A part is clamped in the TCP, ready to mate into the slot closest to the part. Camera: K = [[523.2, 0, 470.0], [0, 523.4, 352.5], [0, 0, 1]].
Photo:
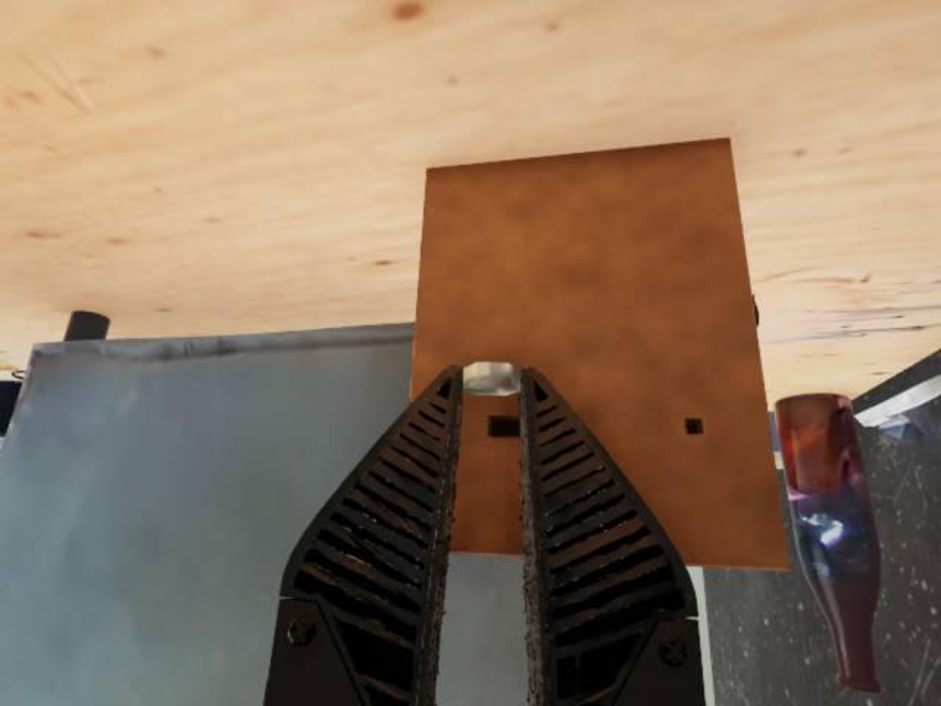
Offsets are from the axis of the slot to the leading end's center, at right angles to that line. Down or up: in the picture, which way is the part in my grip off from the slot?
up
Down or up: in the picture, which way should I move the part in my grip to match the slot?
down
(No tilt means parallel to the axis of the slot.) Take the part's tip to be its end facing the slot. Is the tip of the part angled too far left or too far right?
Too far left
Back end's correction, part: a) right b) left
b
